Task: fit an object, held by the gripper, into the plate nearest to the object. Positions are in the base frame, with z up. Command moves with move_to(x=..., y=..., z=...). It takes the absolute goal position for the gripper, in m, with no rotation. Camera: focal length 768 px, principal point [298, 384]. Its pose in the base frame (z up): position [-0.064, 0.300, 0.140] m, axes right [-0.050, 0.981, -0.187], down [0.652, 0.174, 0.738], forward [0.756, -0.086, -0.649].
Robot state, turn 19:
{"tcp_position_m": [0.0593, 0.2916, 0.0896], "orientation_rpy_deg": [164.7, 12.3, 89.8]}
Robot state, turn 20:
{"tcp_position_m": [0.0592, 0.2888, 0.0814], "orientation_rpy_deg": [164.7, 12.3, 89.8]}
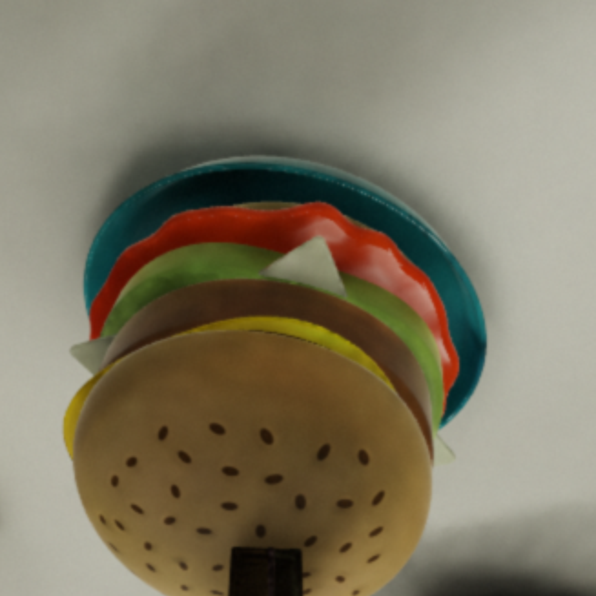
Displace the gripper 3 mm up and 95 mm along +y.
move_to(x=0.0592, y=0.3838, z=0.0844)
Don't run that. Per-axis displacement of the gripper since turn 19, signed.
[-0.0001, -0.0028, -0.0082]
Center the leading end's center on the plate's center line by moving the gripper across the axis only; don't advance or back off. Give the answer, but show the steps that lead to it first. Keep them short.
Now at [0.0592, 0.2888, 0.0814]
Move by [0.0099, -0.0023, 0.0000]
x: 0.0592 + 0.0099 = 0.0691
y: 0.2888 - 0.0023 = 0.2865
z: 0.0814 + 0.0000 = 0.0814
=> move_to(x=0.0691, y=0.2865, z=0.0814)
